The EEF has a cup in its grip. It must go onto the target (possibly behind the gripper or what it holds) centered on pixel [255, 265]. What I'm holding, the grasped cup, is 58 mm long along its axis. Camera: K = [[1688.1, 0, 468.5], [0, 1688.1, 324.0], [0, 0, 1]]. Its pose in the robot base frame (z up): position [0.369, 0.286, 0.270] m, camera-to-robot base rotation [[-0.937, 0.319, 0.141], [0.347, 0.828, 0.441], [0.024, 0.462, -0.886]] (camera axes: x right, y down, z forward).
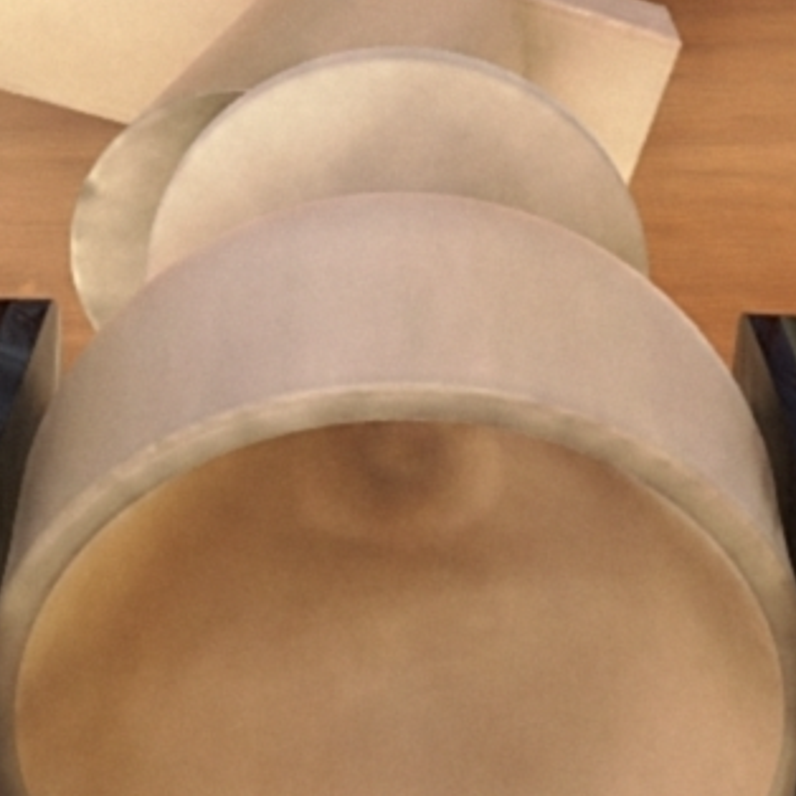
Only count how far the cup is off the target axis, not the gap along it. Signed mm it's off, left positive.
-12.1 mm
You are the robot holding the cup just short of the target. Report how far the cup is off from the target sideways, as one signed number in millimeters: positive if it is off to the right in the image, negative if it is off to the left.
+12.1 mm
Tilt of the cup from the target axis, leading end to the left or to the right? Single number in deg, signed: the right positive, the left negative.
-1
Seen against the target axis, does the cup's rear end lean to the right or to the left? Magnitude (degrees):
1° right
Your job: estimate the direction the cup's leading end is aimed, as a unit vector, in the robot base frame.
[0.01, -0.03, -1.00]
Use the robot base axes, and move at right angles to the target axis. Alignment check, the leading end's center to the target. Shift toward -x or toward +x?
+x
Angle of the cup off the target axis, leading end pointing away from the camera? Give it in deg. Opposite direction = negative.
-1
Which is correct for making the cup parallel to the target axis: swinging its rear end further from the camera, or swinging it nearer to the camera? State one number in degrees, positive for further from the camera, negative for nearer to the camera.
-1
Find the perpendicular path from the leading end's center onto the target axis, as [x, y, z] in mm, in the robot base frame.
[11.4, -4.4, 0.0]
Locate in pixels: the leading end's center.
(399, 273)
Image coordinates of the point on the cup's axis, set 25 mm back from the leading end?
(401, 432)
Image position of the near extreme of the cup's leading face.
(431, 42)
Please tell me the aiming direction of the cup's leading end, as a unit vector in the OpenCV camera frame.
[-0.04, -0.48, 0.88]
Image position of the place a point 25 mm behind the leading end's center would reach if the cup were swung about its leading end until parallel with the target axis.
(394, 426)
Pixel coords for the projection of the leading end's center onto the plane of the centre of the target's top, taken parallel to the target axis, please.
(399, 265)
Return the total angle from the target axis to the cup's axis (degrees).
2
